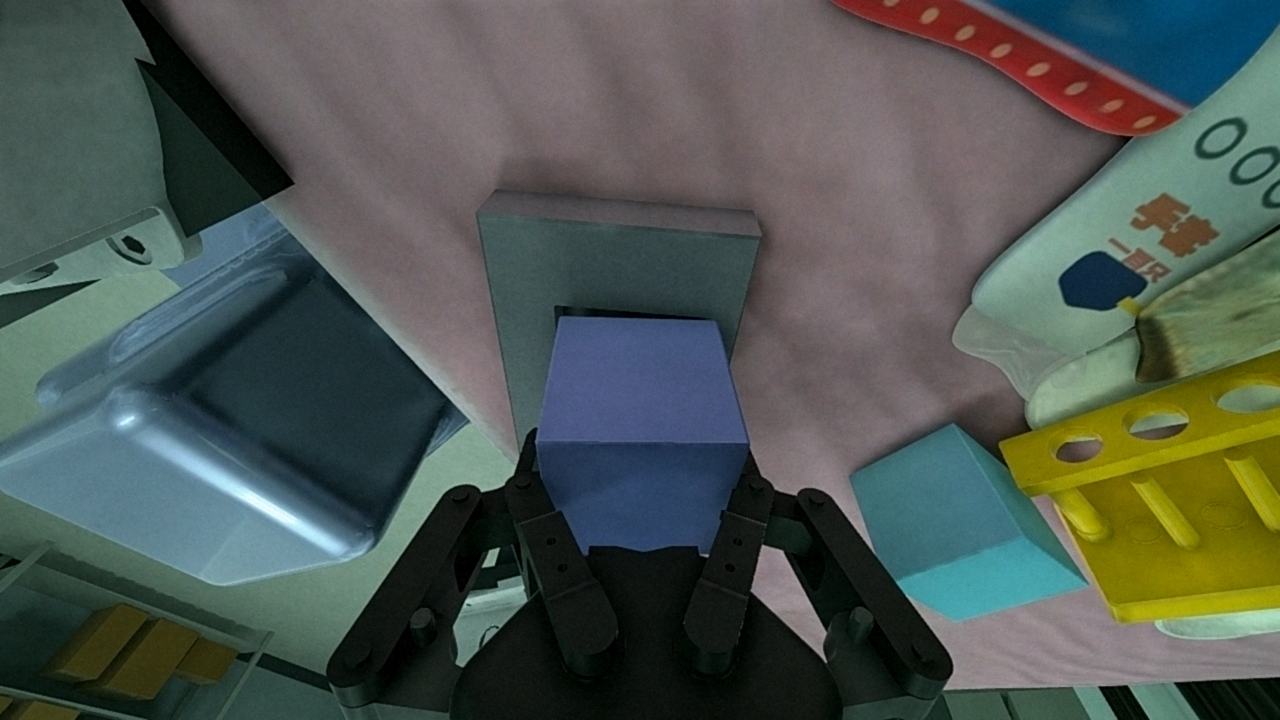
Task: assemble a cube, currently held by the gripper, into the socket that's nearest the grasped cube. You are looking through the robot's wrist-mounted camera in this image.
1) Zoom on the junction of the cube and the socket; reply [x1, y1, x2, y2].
[450, 230, 830, 610]
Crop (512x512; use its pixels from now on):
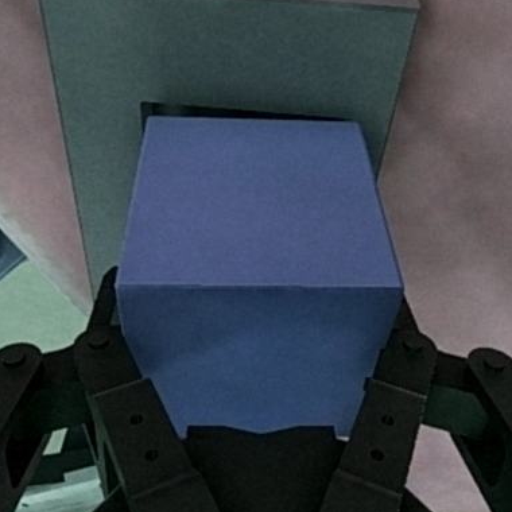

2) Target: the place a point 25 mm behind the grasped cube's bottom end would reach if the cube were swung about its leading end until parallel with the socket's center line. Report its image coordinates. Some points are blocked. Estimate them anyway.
(244, 254)

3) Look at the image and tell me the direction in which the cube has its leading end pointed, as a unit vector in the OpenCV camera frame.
[-0.03, -0.64, 0.76]

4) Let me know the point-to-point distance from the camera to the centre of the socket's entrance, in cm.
21.5 cm

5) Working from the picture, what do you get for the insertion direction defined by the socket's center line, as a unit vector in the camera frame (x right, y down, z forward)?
[0.06, -0.64, 0.76]

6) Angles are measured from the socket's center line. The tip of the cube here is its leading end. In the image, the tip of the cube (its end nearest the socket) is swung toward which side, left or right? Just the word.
left

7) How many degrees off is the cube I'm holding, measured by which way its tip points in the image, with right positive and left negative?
-5°

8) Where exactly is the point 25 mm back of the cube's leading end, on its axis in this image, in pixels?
(251, 254)

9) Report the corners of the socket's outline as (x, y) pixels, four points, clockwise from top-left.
(139, 101), (353, 119), (322, 269), (151, 254)

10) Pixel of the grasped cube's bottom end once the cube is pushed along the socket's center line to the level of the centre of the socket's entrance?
(250, 194)

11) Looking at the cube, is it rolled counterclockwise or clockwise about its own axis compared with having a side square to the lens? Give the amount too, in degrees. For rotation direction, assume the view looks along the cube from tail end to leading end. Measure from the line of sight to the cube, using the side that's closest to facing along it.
4° clockwise

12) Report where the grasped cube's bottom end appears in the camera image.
(249, 201)

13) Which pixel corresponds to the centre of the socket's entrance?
(241, 194)

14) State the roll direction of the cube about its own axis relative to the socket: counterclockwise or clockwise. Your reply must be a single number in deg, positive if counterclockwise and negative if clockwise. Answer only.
1
